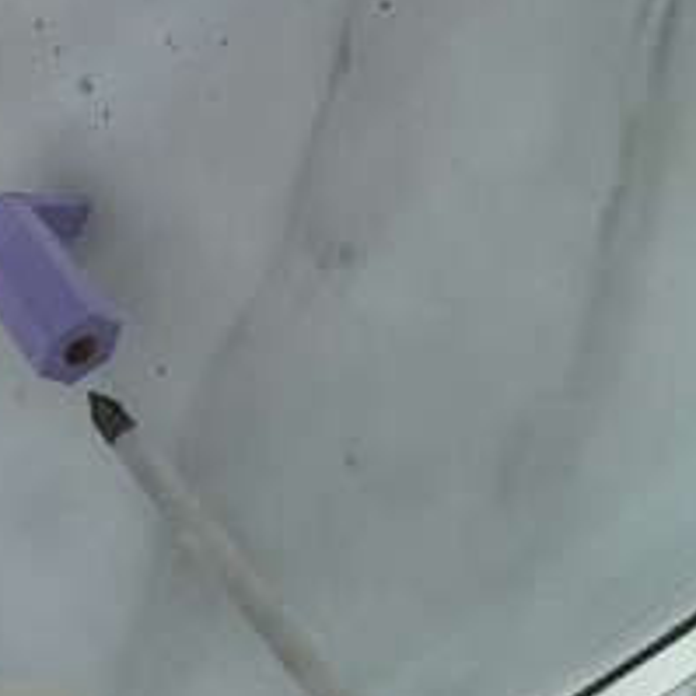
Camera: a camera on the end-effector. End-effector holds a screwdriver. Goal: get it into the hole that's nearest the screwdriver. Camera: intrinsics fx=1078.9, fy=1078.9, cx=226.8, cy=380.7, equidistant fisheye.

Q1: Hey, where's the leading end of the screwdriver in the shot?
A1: (90, 393)
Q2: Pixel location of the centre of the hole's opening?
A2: (80, 350)
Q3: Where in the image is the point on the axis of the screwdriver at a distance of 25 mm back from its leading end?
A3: (169, 493)
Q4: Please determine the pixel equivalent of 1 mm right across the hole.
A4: 5.6
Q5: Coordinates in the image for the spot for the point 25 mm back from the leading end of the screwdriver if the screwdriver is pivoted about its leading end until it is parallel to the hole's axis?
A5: (164, 494)
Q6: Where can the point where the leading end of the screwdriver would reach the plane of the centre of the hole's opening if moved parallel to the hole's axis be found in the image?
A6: (73, 368)
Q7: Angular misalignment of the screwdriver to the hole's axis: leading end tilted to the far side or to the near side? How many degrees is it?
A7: 1.1° to the near side
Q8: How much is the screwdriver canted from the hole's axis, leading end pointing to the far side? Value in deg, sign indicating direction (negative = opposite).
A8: -1.1
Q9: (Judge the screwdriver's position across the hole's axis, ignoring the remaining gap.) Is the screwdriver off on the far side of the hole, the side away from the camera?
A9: Yes
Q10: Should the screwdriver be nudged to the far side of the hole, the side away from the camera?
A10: No
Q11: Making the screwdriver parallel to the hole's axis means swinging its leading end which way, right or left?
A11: Right
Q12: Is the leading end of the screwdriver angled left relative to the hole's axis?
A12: Yes
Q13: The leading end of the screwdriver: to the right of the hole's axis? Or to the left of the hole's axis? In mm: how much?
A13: 3.1 mm left
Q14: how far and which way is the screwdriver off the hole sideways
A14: 3.1 mm left
